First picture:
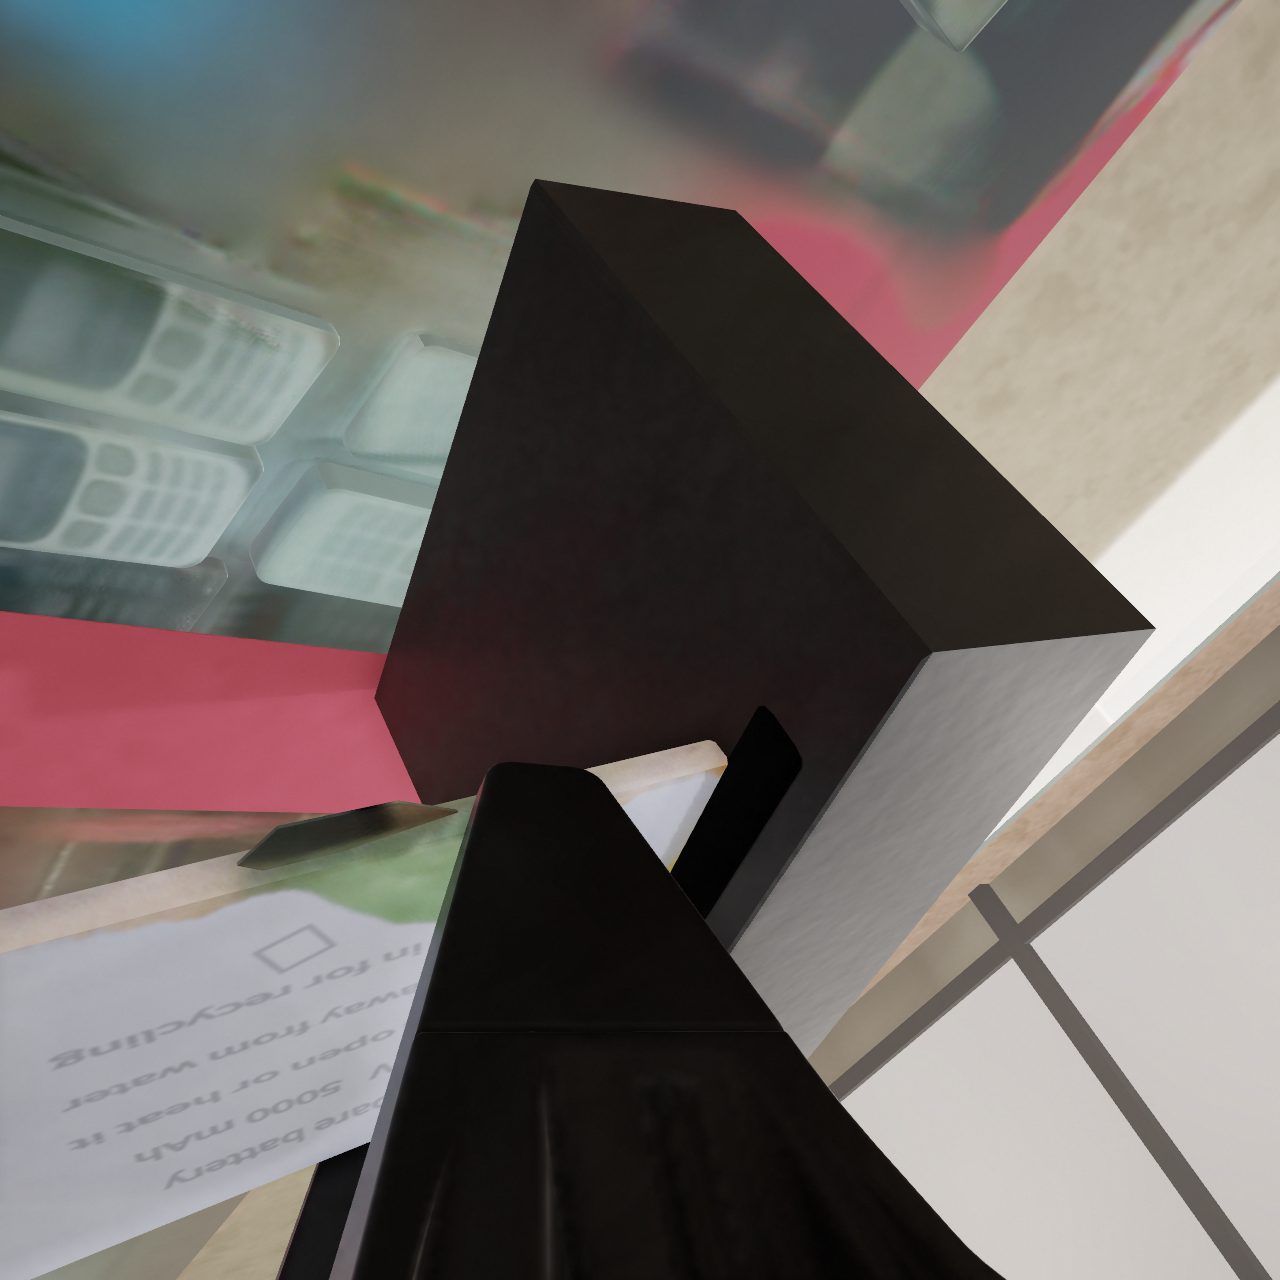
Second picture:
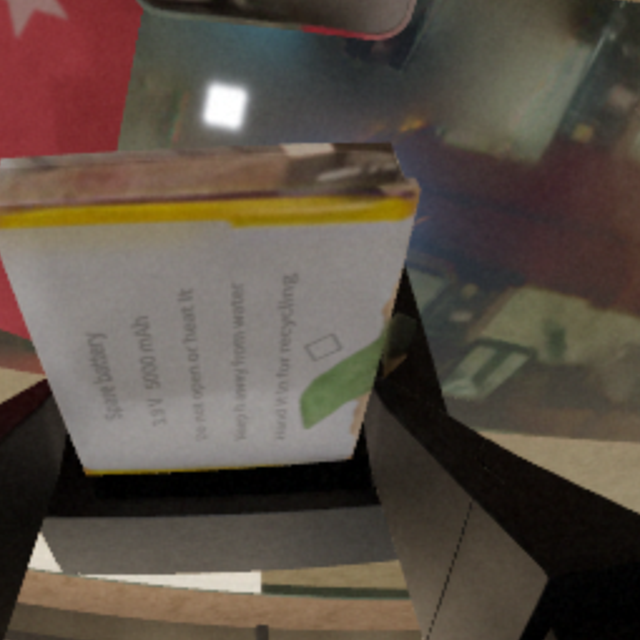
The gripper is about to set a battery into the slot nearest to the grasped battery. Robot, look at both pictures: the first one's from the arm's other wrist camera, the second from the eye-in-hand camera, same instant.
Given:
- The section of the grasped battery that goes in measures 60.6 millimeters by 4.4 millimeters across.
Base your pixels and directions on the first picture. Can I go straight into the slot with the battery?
No. Swing the battery's back end 4.2 degrees toward the top of the picture, pivoting on its leading end. Shift the battery 5.3 mm nearer to the camera. Then guide it straight in.
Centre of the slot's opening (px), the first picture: (671, 915)
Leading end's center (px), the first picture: (635, 917)
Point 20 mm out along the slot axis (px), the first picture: (524, 950)
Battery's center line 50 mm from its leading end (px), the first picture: (229, 1051)
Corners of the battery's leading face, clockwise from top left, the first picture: (713, 740), (735, 769), (573, 1059), (558, 1033)
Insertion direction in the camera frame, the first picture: [0.83, -0.07, 0.56]
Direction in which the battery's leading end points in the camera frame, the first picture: [0.79, -0.13, 0.59]
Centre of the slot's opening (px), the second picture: (237, 478)
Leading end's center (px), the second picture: (218, 463)
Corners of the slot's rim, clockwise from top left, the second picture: (96, 465), (376, 453), (382, 486), (93, 498)
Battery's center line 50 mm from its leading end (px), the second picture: (209, 333)
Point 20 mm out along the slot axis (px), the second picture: (237, 431)
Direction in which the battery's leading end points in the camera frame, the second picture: [0.01, 0.68, 0.74]
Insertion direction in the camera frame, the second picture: [0.00, 0.73, 0.68]
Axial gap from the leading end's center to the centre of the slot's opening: 1.7 mm
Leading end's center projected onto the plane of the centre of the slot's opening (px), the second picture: (218, 467)
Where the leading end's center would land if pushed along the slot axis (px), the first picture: (647, 914)
